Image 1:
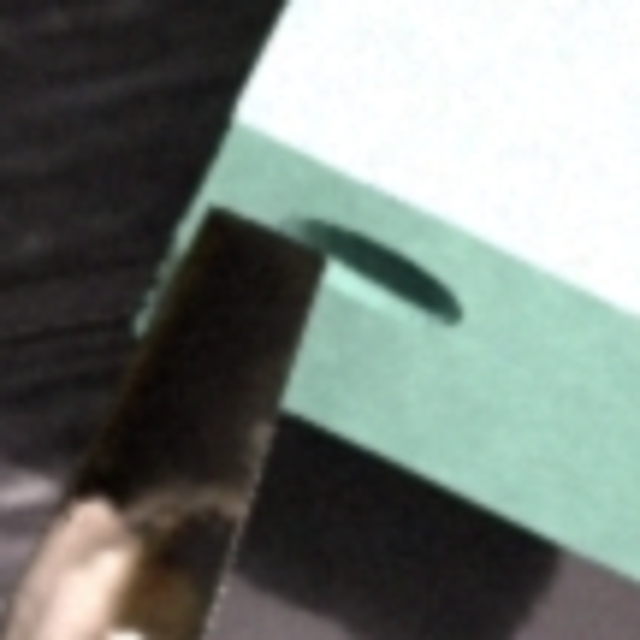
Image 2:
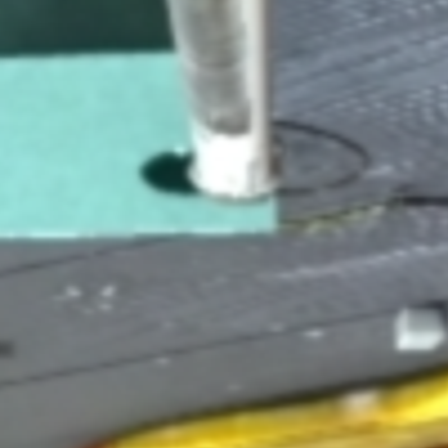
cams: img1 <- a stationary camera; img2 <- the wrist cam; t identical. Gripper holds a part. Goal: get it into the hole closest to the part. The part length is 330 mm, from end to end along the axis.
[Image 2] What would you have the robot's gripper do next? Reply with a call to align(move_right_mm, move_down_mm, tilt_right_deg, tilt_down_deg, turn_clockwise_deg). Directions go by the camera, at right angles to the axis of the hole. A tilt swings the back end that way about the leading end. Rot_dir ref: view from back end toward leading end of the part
align(-5.2, -2.9, 3, 6, 0)
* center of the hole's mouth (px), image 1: [369, 272]
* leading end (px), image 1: [268, 231]
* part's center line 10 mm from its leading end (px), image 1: [199, 400]
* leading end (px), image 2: [239, 201]
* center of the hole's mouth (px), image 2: [187, 172]
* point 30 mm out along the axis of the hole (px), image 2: [198, 168]
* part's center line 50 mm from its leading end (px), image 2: [232, 138]
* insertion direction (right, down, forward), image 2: [0.01, 0.21, 0.98]
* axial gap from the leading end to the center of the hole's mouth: 3.0 mm
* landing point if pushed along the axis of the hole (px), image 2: [237, 201]
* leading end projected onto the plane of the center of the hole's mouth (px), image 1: [290, 187]
